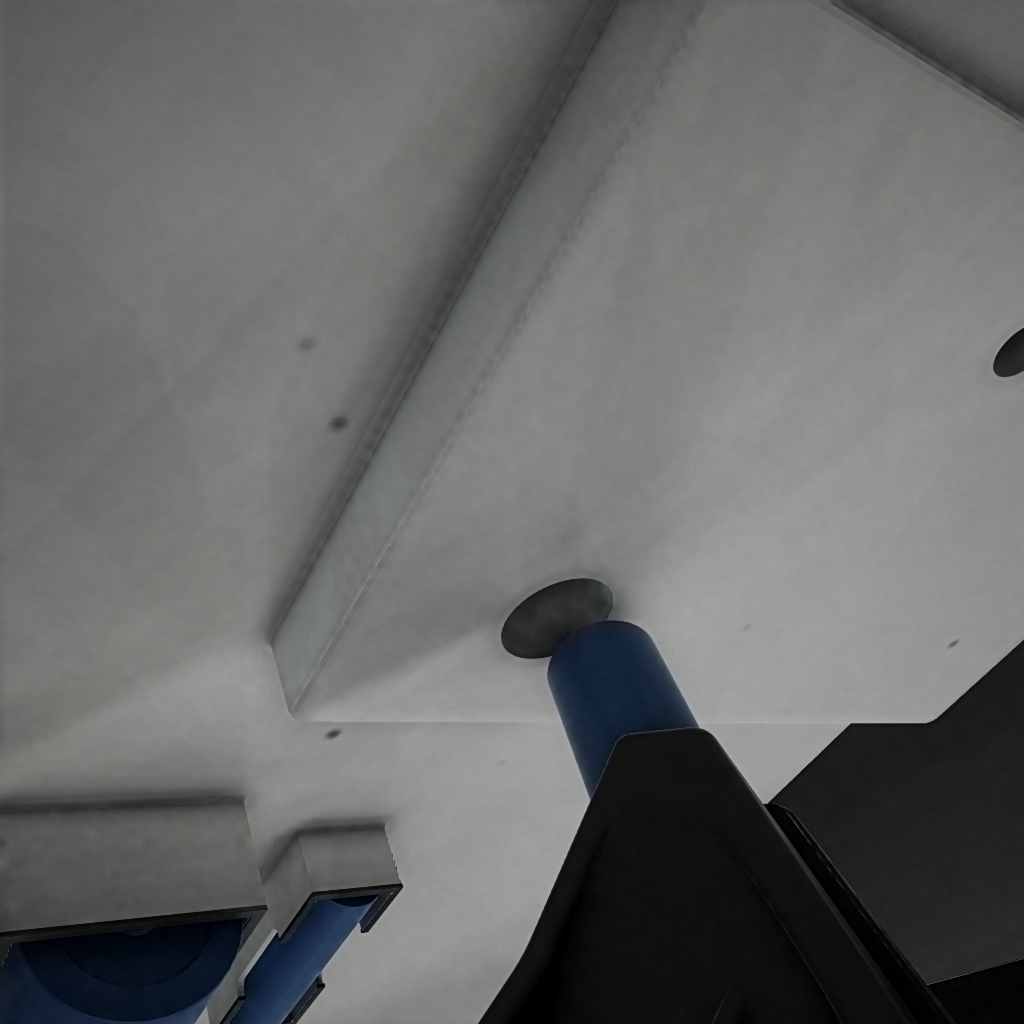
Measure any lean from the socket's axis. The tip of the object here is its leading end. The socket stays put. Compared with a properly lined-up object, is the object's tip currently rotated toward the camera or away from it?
The tip is rotated 20° away from the camera.
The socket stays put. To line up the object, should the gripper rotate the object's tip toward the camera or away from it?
Rotate the tip 20° toward the camera.
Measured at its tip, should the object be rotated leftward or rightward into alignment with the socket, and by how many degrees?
Leftward, 3°
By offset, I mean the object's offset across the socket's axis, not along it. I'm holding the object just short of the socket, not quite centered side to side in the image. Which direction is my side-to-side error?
Rightward.
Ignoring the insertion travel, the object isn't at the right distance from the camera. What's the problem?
It's too far from the camera.
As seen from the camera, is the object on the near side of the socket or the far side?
far
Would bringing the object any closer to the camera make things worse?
No
